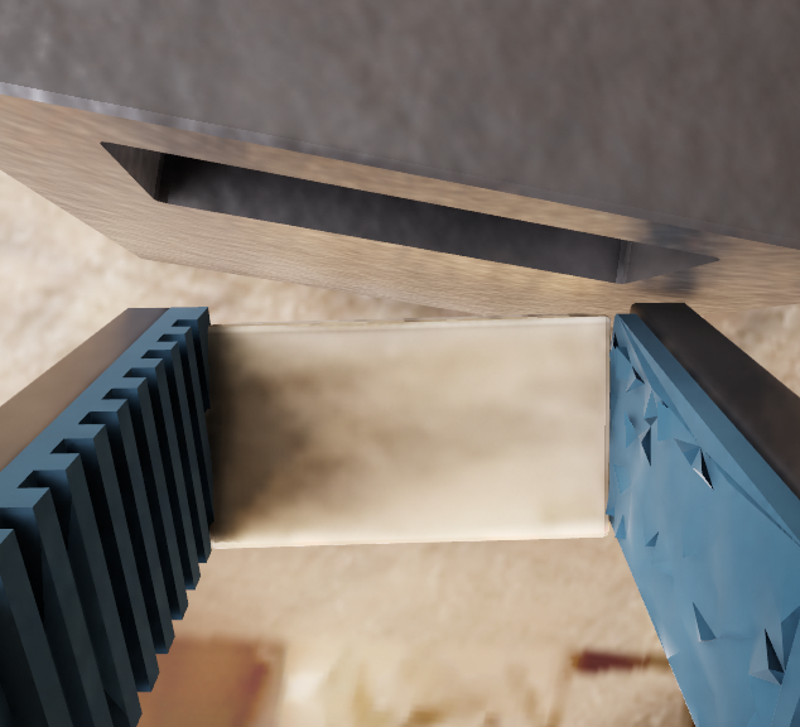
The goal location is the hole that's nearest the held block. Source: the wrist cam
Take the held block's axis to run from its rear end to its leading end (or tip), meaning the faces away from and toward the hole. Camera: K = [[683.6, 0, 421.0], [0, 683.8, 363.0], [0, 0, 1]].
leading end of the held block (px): (406, 317)
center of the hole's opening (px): (416, 227)
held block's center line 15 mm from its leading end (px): (410, 445)
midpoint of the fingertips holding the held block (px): (407, 406)
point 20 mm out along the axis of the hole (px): (381, 461)
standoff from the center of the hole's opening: 5.8 mm
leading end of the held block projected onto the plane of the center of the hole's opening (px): (413, 268)
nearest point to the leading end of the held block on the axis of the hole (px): (406, 294)
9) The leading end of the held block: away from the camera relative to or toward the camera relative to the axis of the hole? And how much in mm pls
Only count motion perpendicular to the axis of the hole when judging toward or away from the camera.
away, 21.5 mm
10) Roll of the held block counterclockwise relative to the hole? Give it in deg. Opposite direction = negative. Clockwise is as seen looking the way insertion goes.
10
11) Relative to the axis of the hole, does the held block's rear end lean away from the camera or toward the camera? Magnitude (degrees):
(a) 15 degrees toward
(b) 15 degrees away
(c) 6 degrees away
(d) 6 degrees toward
c
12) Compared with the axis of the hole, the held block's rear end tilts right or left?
right
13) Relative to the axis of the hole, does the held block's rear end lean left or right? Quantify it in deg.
right, 10 degrees
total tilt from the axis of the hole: 12 degrees
